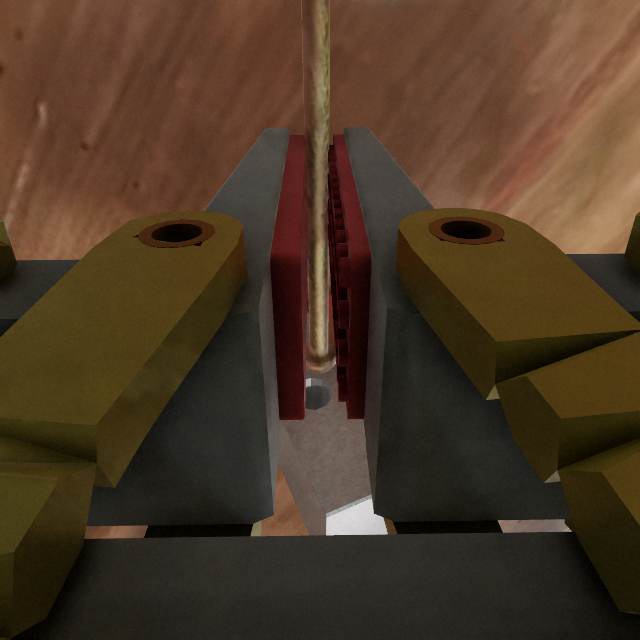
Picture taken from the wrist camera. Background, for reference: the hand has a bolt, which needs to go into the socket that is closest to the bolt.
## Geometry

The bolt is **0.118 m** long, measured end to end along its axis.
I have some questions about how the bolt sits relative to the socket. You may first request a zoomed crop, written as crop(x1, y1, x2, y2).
crop(210, 270, 390, 450)
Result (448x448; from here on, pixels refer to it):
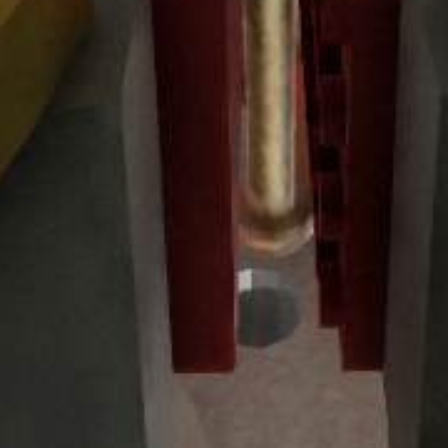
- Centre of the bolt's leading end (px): (271, 230)
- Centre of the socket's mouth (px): (255, 307)
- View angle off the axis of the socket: 36 deg
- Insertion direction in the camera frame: [0.00, 0.70, 0.72]
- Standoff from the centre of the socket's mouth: 12.0 mm
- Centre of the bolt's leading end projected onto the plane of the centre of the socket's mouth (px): (271, 302)
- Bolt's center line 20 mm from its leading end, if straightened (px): (272, 88)
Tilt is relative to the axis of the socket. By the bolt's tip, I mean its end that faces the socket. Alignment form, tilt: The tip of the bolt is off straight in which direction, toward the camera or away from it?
The tip is off straight by 5° toward the camera.
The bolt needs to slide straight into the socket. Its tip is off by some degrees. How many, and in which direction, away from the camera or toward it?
5 degrees, toward the camera.
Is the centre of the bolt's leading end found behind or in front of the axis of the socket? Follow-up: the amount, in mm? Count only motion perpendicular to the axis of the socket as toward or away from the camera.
Behind, 0.7 mm
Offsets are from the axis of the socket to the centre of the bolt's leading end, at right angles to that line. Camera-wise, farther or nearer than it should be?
Farther
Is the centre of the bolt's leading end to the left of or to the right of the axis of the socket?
Right
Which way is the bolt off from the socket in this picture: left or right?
right
